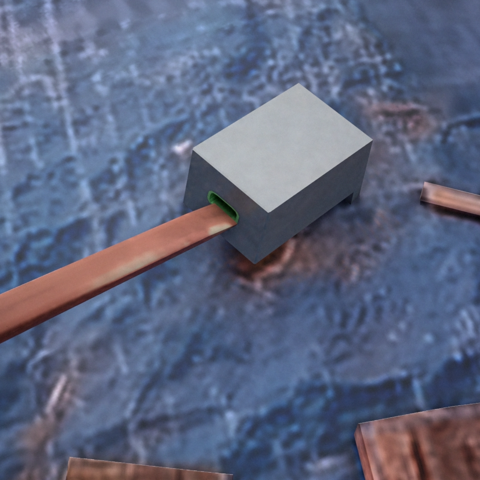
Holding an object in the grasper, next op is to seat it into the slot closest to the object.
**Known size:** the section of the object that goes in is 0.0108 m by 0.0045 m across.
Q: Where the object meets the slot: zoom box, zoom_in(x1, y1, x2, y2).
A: zoom_in(120, 150, 300, 330)
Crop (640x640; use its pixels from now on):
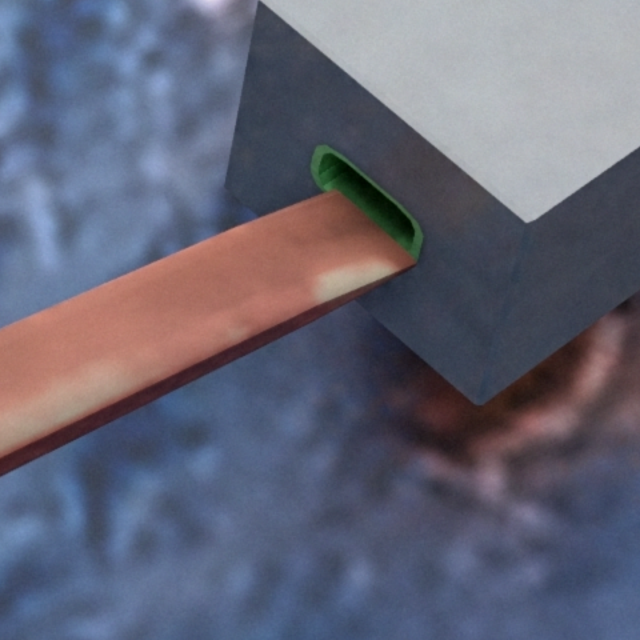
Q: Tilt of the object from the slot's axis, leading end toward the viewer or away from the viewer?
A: away
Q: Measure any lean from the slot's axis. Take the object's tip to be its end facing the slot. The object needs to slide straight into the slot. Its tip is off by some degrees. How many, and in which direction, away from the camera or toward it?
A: 13 degrees, away from the camera.
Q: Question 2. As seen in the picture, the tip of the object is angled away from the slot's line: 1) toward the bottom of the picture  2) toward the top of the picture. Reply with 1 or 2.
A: 1
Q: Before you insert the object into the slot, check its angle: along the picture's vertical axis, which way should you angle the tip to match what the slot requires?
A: Up
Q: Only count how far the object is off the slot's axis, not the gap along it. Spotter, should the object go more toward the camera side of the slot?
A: No
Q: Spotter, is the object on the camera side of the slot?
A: Yes
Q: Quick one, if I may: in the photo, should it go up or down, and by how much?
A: Up, 2.2 mm
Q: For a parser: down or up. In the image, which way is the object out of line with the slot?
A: down
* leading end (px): (375, 227)
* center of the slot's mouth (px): (365, 203)
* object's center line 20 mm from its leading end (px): (222, 297)
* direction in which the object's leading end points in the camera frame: [0.63, -0.31, 0.71]
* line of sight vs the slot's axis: 57°
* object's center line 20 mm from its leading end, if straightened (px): (211, 338)
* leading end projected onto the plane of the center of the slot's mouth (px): (394, 214)
